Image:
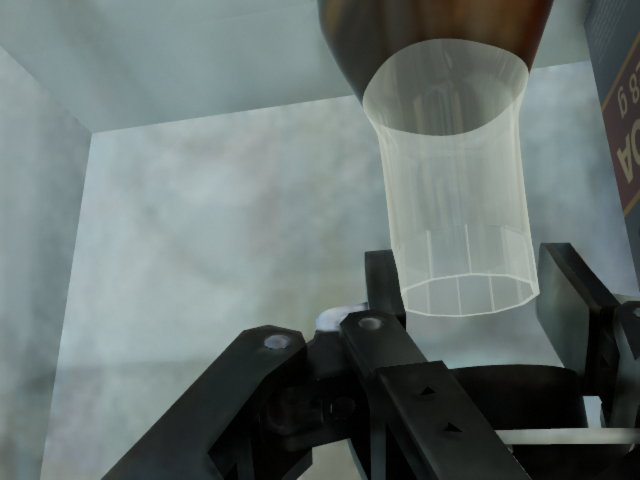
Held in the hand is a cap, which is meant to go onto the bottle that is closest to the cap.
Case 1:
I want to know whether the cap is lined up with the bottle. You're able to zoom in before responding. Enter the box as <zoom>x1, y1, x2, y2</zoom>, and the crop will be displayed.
<zoom>260, 150, 590, 480</zoom>
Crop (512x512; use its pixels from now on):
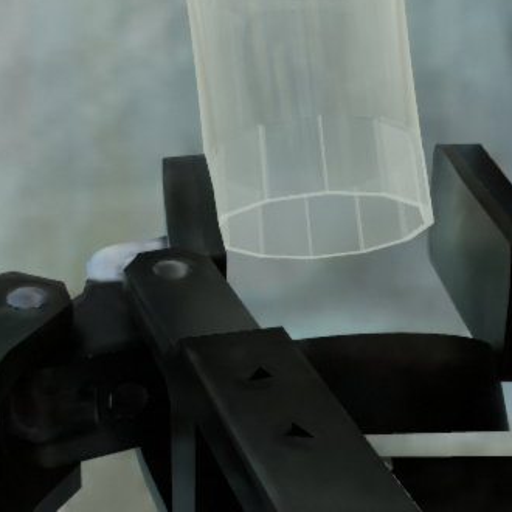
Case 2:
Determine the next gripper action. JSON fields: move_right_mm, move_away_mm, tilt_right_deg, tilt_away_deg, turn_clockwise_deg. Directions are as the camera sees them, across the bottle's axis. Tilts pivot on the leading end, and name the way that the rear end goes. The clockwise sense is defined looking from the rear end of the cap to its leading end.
{"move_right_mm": -2.5, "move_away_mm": 2.7, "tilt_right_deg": -1, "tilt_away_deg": 0, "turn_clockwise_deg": 0}
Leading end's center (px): (348, 360)
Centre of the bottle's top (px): (318, 228)
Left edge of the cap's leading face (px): (210, 368)
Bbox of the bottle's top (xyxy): [207, 192, 433, 258]
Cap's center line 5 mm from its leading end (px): (352, 394)
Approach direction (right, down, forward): [-0.01, -0.92, 0.38]
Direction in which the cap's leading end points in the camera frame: [-0.02, -0.93, 0.38]
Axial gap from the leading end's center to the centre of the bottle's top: 21.4 mm
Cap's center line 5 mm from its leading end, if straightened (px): (352, 394)
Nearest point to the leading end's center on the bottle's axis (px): (331, 364)
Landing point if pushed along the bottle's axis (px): (334, 222)
